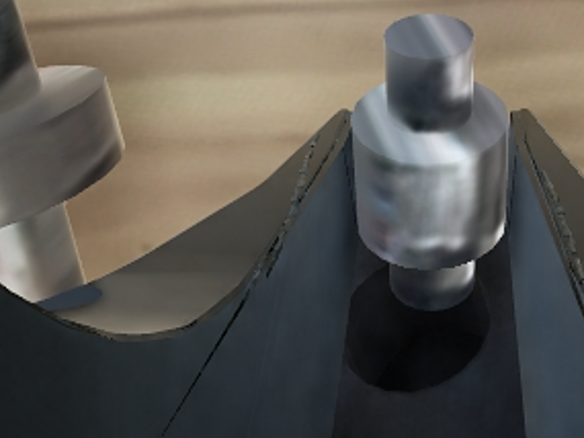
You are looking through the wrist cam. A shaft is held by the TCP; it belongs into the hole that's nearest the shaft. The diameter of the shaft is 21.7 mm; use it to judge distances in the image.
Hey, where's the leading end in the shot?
[432, 279]
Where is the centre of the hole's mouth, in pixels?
[414, 319]
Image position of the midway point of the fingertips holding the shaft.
[431, 100]
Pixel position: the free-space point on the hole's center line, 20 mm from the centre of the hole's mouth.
[383, 239]
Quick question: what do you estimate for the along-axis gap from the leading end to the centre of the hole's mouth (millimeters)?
4.5 mm
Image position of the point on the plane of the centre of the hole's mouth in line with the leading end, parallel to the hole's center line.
[438, 296]
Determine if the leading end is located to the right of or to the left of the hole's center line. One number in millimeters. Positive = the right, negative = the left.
+4.6
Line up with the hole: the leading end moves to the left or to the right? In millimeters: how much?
left, 4.6 mm
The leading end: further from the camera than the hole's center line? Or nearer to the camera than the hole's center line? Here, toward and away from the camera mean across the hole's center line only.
further
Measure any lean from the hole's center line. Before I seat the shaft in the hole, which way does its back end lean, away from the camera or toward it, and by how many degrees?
Away from the camera, by 7 degrees.
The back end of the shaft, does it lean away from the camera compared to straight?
Yes
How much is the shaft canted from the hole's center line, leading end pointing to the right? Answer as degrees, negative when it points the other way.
-14
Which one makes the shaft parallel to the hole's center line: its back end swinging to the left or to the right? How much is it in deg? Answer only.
left, 14°
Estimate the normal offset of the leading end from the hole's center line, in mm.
5.1 mm
